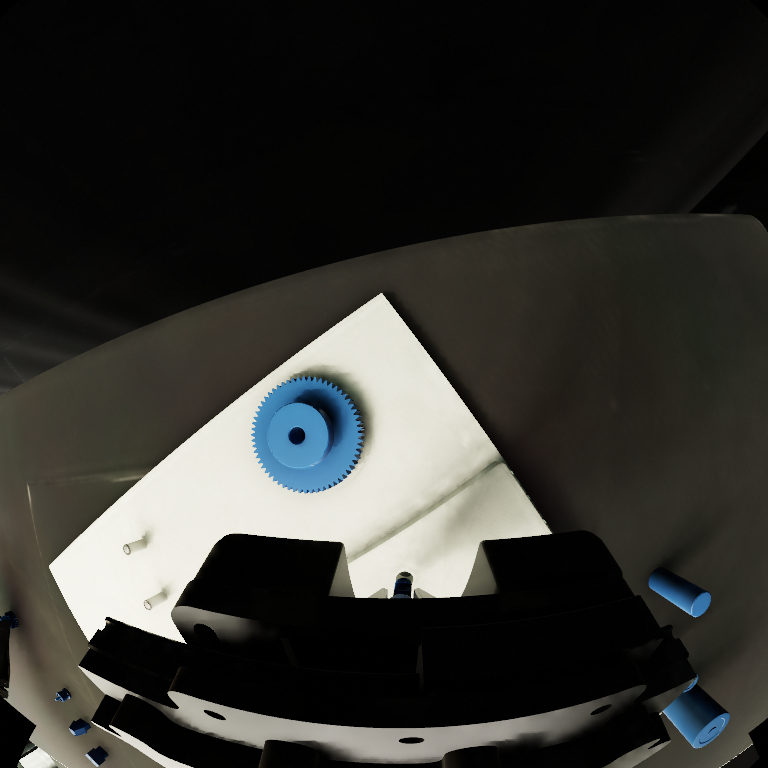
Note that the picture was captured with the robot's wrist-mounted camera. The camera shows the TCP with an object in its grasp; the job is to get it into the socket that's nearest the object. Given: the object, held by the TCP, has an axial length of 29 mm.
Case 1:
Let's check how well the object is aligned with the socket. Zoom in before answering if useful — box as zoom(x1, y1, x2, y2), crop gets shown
zoom(360, 540, 460, 640)
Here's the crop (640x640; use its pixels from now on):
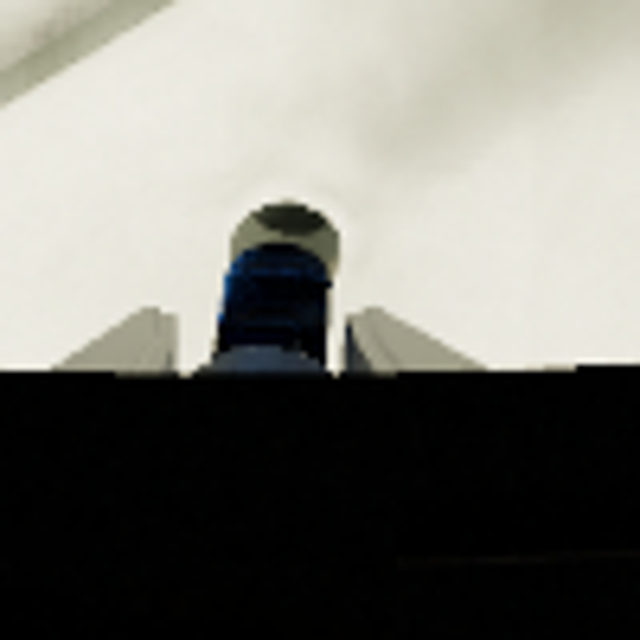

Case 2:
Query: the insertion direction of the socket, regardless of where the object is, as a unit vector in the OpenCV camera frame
[0.11, 0.13, 0.99]

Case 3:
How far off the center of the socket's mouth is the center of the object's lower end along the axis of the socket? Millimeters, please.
12.1 mm

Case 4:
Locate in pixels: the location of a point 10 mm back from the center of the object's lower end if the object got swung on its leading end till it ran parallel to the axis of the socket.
[269, 339]

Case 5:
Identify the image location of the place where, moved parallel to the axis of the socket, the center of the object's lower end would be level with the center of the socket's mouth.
[286, 226]

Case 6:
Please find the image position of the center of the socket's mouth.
[286, 251]

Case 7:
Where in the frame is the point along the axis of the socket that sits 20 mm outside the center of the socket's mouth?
[271, 354]

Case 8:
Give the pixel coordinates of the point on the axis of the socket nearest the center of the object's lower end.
[277, 311]

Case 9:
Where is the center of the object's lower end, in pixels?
[277, 284]

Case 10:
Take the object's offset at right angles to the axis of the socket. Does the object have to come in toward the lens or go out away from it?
out

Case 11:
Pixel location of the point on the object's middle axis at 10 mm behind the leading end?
[270, 348]

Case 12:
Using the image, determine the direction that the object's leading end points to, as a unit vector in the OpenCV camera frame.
[0.10, 0.05, 0.99]

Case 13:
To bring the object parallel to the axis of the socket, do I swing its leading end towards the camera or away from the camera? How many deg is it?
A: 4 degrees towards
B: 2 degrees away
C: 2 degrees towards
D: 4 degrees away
D
